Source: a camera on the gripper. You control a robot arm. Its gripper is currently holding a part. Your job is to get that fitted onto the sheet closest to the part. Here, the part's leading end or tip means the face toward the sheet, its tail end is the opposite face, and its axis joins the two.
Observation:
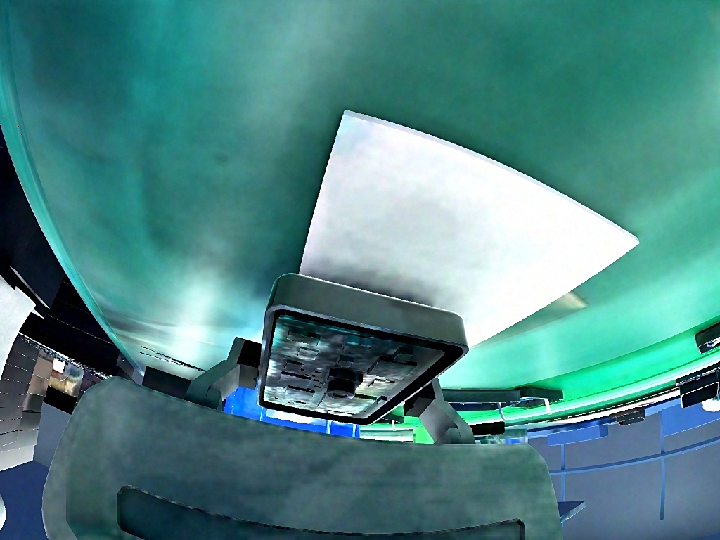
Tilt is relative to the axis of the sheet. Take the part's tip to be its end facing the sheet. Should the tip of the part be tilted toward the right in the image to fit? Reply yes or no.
yes
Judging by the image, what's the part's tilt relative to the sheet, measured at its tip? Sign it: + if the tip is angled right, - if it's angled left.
-1.6°
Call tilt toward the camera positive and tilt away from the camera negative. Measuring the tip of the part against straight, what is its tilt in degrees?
-11.3°
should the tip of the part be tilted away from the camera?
no
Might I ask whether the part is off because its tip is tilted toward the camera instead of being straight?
No
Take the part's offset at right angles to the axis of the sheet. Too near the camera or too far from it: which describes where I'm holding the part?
Too near the camera.
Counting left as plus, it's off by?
26.7 mm
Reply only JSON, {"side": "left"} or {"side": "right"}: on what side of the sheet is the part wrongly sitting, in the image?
{"side": "left"}
